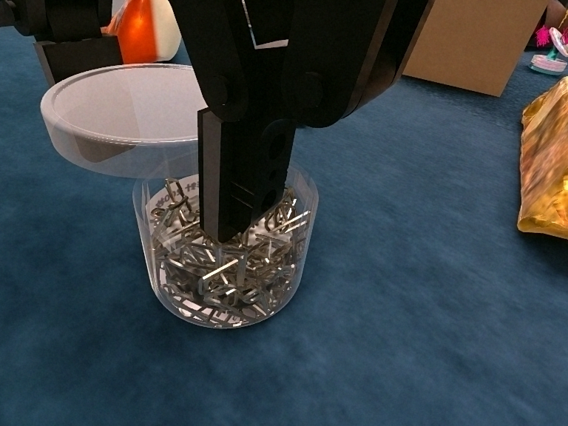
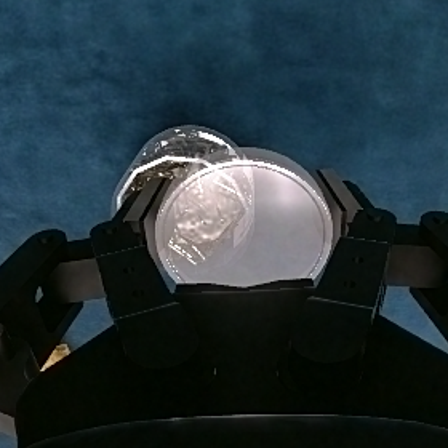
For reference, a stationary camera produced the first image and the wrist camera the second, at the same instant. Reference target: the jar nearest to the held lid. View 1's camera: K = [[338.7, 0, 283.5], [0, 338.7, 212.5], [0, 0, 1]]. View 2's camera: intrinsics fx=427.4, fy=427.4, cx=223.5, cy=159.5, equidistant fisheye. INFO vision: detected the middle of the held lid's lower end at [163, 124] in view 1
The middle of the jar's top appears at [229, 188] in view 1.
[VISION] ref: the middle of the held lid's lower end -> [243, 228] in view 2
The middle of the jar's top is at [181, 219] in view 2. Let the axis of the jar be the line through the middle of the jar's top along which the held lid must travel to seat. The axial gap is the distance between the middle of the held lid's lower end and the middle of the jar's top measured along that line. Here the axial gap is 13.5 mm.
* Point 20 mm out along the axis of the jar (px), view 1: [230, 127]
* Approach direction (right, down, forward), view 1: [-0.11, 0.76, 0.64]
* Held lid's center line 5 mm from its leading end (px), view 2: [243, 235]
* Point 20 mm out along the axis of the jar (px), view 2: [173, 248]
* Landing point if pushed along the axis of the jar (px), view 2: [243, 209]
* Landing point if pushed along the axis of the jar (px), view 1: [168, 163]
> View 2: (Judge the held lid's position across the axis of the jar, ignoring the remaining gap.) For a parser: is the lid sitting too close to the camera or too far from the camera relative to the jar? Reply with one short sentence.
It is too close to the camera.
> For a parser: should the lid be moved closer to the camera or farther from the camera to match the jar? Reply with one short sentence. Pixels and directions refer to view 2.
It should be moved farther from the camera.
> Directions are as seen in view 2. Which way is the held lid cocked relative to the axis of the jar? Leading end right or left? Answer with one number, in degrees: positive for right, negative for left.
-1
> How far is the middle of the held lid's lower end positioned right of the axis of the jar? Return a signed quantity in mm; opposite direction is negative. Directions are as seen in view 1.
-18
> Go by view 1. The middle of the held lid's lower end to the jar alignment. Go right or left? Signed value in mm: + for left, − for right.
-18
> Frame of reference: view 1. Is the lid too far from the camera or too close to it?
Too far from the camera, by 15 mm.
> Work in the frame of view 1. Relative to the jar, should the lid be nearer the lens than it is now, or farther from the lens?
Nearer
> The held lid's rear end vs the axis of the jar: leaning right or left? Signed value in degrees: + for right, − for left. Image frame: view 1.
0
